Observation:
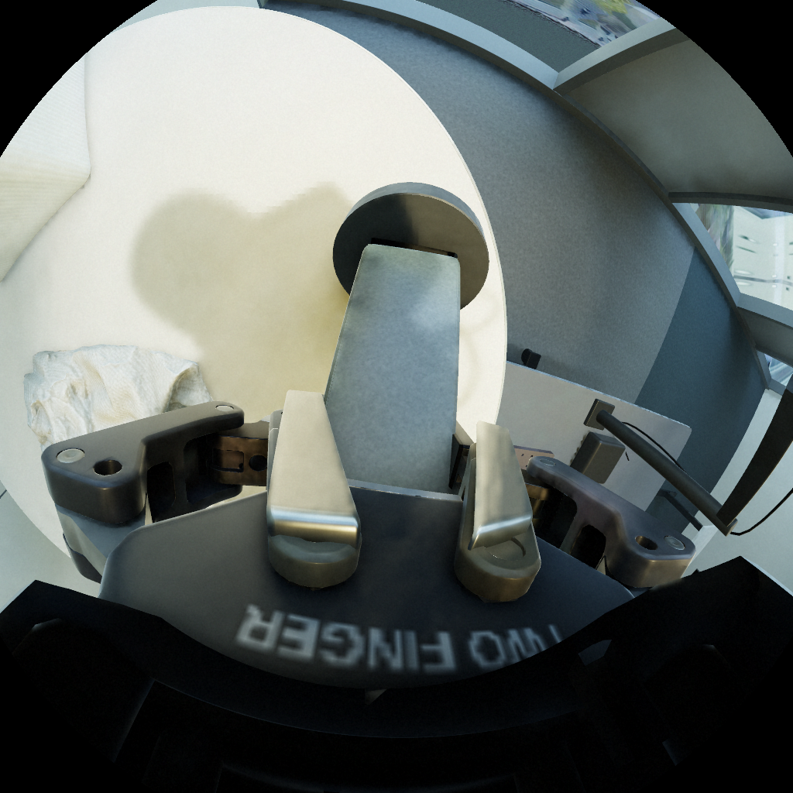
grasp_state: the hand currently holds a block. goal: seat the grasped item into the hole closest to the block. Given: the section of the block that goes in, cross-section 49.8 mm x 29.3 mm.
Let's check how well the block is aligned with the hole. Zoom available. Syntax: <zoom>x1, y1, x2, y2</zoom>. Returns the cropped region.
<zoom>180, 20, 640, 480</zoom>
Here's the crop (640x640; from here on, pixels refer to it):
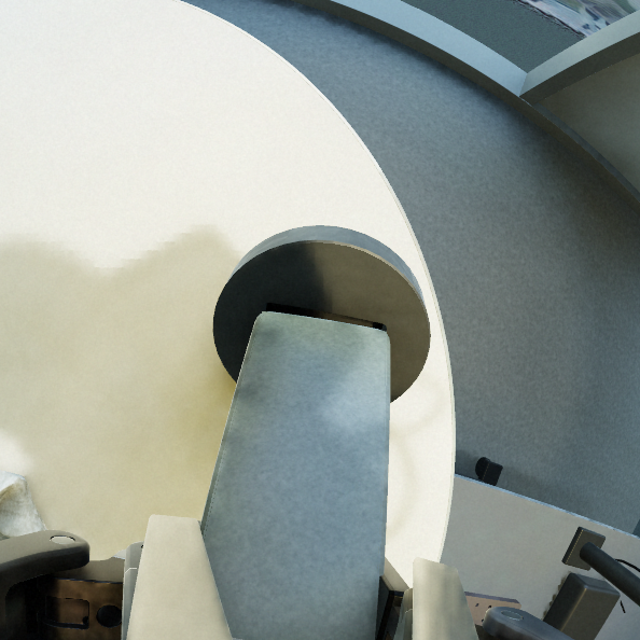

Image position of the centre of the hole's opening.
[320, 342]

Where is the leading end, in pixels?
[320, 344]

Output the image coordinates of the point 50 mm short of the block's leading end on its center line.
[305, 447]

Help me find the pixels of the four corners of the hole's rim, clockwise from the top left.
[264, 301], [388, 325], [370, 380], [258, 360]

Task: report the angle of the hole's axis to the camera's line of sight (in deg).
33°

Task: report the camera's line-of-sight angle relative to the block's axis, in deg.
42°

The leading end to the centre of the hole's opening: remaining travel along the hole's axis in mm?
13.8 mm

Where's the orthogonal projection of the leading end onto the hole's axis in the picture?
[317, 360]

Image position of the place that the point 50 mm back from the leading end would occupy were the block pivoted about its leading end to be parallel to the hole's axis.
[309, 433]

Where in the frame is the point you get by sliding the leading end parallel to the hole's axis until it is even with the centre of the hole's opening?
[323, 327]

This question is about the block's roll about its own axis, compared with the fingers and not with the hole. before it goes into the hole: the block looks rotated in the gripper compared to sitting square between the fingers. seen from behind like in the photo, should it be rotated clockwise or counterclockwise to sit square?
clockwise

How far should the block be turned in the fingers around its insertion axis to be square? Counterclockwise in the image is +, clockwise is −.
-3°

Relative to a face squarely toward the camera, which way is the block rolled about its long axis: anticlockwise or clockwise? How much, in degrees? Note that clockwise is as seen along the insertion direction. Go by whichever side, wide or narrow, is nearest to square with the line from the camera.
Clockwise, 2°

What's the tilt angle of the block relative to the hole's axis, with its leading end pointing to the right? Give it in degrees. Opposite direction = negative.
+1

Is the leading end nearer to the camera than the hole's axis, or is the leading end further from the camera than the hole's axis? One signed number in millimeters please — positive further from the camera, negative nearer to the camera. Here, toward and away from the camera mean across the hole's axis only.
-7.8

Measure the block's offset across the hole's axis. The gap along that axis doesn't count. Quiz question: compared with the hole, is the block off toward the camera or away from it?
Toward it

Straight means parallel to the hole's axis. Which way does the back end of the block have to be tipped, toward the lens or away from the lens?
Toward the lens

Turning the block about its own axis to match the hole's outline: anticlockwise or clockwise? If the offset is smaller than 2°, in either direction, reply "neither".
neither
